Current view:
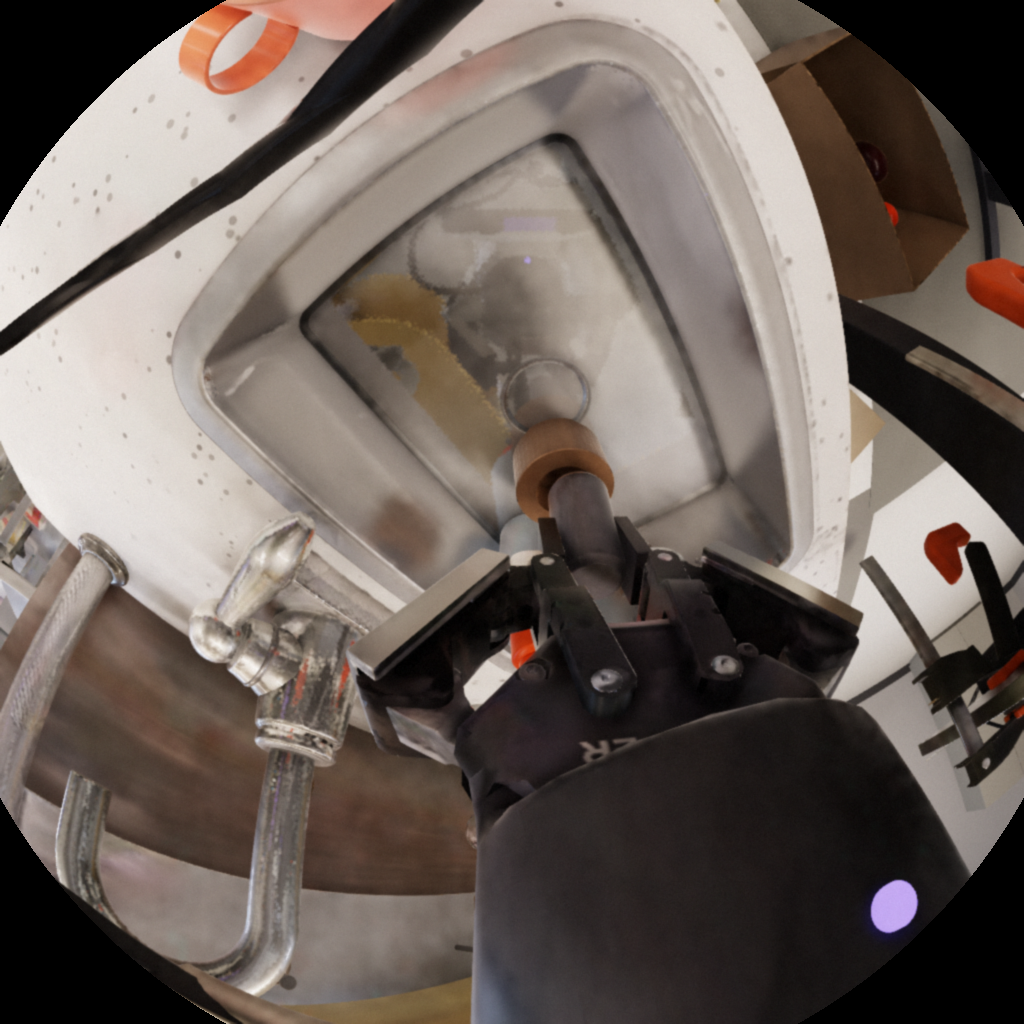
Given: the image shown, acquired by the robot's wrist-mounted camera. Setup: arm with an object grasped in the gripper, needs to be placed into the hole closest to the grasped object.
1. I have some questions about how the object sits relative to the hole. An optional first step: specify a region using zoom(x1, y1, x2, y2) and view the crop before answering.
zoom(500, 400, 690, 590)
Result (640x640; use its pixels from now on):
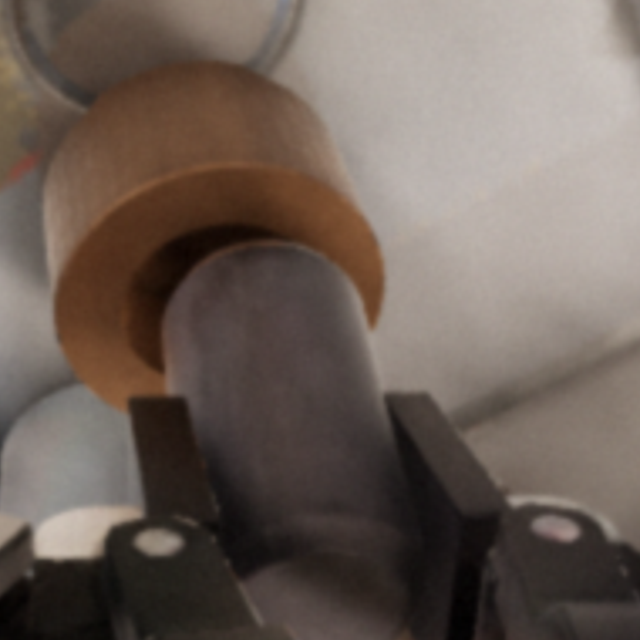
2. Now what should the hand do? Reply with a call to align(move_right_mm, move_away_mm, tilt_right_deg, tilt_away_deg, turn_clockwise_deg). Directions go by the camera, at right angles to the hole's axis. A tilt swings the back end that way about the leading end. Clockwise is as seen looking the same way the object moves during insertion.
align(-5.0, -0.2, 4, 0, 0)
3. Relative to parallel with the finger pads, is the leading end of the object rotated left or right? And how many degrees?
right, 1°
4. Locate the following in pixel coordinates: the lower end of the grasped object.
(259, 308)
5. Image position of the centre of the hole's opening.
(222, 308)
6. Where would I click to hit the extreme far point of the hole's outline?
(242, 380)
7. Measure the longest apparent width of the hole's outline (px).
202 px
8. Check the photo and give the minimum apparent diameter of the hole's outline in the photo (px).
157 px
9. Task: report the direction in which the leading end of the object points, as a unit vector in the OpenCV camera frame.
[0.01, -0.67, 0.74]
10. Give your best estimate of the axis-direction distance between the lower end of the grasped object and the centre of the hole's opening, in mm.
2 mm
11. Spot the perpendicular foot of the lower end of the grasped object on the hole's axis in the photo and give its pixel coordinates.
(224, 316)
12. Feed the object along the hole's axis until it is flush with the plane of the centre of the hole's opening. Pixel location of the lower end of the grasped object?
(257, 299)
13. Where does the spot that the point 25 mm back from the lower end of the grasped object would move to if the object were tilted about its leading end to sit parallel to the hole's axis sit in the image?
(294, 430)
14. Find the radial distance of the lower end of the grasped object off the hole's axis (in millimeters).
5 mm
